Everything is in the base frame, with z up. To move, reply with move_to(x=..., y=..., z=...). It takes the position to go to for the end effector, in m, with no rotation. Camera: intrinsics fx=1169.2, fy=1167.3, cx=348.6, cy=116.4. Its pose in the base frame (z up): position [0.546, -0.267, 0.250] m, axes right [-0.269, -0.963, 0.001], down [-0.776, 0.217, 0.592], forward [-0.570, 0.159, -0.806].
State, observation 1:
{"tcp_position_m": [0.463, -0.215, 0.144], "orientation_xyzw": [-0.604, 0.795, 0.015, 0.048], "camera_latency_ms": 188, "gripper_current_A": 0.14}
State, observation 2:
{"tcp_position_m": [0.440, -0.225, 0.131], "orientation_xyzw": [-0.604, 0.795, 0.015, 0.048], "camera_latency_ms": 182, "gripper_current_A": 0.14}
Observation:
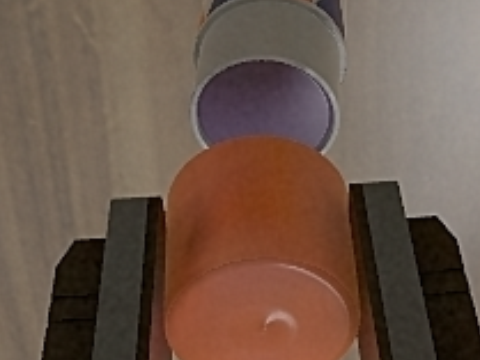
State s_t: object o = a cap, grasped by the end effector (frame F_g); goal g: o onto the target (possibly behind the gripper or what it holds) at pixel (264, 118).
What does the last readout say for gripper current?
0.14 A
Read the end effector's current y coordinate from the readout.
-0.225 m
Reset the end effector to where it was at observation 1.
move_to(x=0.463, y=-0.215, z=0.144)
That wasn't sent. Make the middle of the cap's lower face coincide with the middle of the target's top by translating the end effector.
move_to(x=0.440, y=-0.225, z=0.109)
